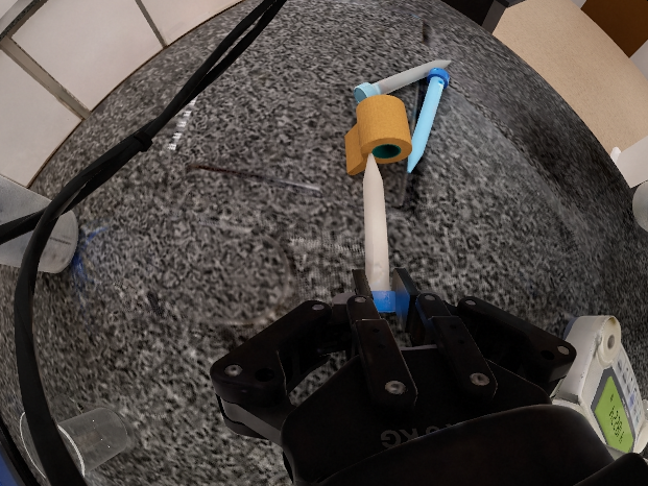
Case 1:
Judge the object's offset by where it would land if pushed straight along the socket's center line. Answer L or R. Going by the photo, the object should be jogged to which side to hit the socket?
R
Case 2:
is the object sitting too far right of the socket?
no
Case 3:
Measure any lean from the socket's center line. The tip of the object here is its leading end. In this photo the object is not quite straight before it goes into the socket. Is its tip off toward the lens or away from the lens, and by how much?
Away from the lens, 5°
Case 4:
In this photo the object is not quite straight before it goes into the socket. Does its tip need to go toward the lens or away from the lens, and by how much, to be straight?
Toward the lens, 5°
